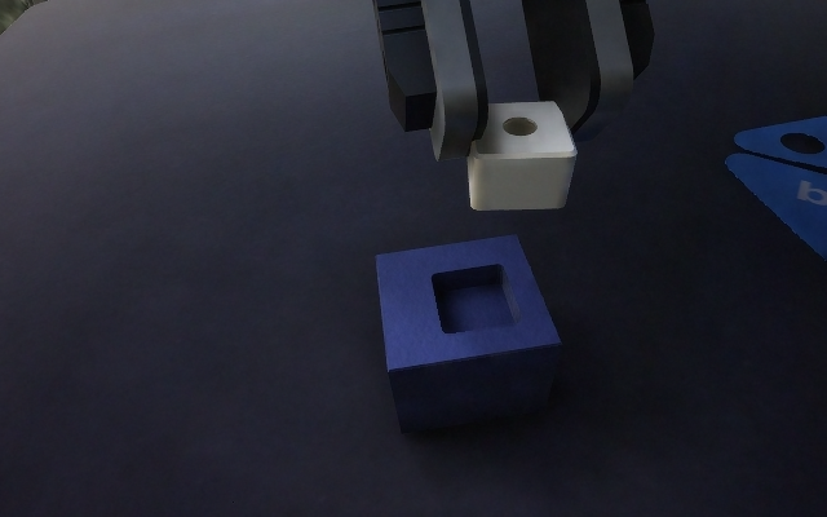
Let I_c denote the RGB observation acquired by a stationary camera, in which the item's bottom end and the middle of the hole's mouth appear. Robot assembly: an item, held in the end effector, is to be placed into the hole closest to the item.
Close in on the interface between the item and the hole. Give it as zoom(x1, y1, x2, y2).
zoom(220, 30, 590, 400)
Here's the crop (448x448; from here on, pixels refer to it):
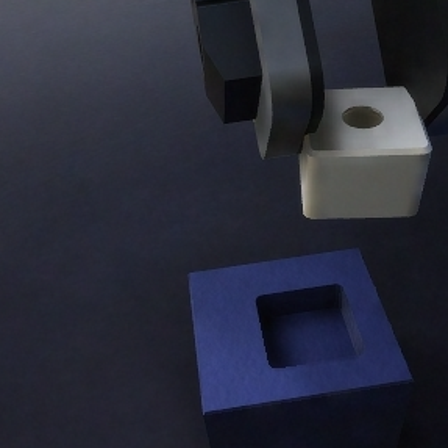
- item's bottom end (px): (354, 184)
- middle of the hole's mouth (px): (307, 323)
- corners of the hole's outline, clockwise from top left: (254, 296), (341, 282), (367, 354), (269, 369)
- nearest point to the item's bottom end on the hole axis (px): (311, 208)
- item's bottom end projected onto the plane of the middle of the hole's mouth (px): (343, 300)
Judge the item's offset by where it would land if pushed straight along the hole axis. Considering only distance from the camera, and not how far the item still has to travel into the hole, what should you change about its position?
Move it closer to the camera
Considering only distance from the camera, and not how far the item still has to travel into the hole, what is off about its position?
It is too far from the camera
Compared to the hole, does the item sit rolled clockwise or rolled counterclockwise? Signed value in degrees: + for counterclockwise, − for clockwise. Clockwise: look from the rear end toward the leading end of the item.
-9
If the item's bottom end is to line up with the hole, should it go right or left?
left
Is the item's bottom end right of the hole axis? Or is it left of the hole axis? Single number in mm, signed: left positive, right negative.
-6.3
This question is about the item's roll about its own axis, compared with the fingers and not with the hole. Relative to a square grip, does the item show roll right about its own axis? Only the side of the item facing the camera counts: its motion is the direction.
no
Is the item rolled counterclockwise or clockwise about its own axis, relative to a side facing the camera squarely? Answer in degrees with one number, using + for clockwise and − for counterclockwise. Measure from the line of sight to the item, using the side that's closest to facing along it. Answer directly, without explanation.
-11
